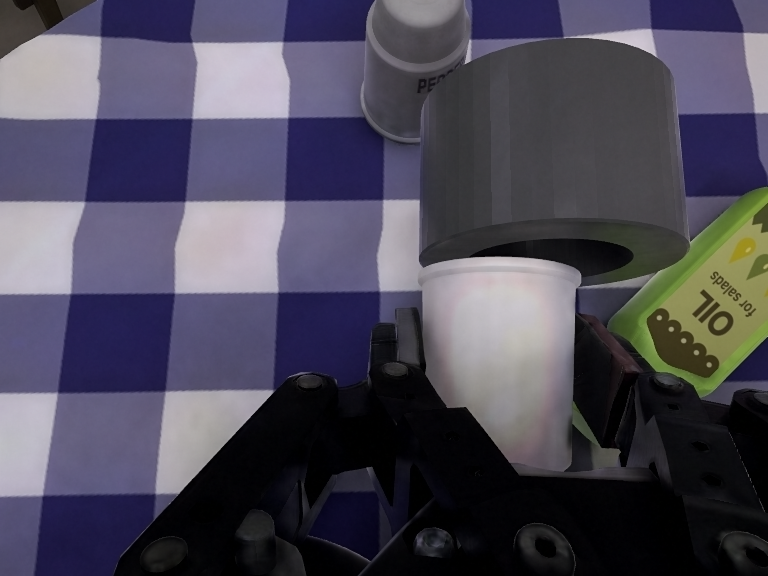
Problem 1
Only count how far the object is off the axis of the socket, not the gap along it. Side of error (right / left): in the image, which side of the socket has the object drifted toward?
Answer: Left
